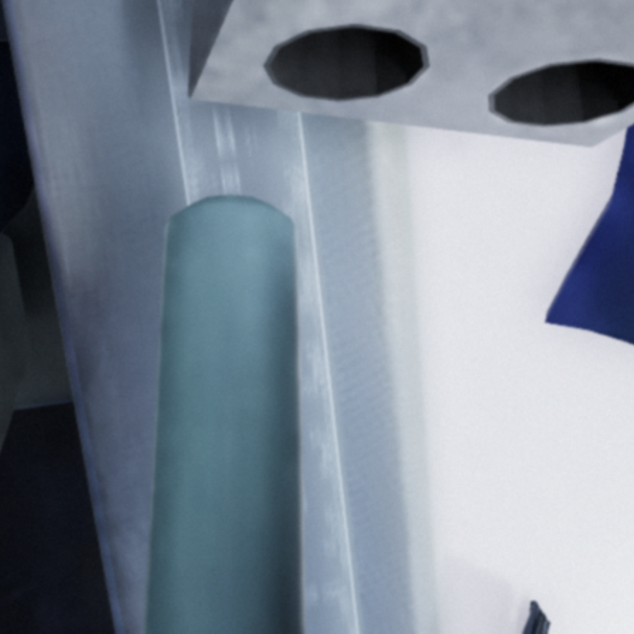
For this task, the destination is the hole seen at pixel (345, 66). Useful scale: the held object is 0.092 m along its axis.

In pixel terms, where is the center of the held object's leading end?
(231, 210)
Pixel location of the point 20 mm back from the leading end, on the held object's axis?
(228, 358)
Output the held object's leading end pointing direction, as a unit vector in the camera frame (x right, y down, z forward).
[0.04, -0.91, 0.41]
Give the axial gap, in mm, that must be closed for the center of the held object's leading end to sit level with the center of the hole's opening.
17.6 mm
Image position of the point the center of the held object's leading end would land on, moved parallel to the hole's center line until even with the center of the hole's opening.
(235, 93)
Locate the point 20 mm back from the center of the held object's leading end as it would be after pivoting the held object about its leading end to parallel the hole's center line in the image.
(227, 360)
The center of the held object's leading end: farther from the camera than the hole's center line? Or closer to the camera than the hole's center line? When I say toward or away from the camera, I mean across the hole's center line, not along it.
farther
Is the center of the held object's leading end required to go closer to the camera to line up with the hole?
yes
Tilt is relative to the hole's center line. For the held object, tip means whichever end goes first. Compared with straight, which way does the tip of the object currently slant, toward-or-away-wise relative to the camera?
Away from the camera
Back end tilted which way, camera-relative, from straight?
Toward the camera.
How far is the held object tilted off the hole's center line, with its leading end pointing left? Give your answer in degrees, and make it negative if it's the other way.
0
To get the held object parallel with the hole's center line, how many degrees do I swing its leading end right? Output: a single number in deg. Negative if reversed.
0
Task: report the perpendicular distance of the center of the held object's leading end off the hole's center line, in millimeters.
17.0
